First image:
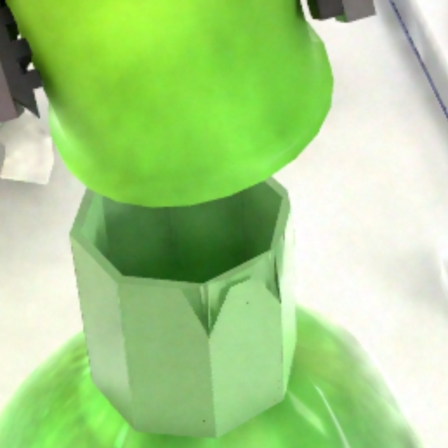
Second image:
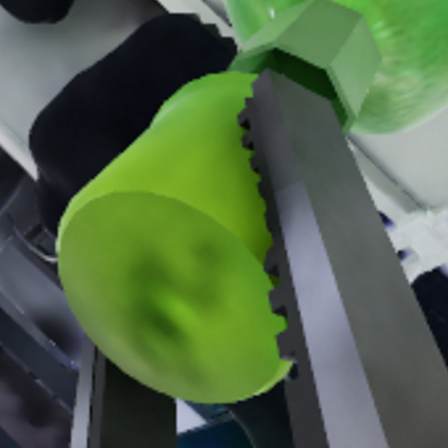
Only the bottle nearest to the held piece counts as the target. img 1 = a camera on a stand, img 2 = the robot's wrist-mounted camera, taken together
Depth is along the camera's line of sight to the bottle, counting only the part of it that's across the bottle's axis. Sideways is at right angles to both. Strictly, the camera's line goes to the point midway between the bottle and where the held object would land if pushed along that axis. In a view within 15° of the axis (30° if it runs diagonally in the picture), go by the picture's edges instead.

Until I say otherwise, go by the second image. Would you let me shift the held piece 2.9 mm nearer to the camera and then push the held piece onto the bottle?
No. Tilt the held piece's tail end 9 deg further from the camera, pivoting on its leading end. Then make that move, and guide it straight on.
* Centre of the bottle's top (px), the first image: (182,214)
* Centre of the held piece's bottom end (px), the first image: (193,105)
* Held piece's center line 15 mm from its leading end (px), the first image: (168,15)
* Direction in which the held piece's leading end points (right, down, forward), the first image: [0.15, 0.62, 0.77]
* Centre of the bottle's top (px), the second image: (281,108)
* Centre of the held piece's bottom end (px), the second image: (242,166)
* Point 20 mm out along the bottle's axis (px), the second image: (242,165)
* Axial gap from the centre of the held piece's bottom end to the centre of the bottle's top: 17.3 mm
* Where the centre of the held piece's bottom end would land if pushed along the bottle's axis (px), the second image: (276,118)
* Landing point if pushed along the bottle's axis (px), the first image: (201,206)
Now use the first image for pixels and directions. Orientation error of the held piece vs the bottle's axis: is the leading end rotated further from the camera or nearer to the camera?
Further
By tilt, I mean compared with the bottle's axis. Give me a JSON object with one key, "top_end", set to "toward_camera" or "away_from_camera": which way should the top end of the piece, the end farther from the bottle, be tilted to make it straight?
{"top_end": "away_from_camera"}
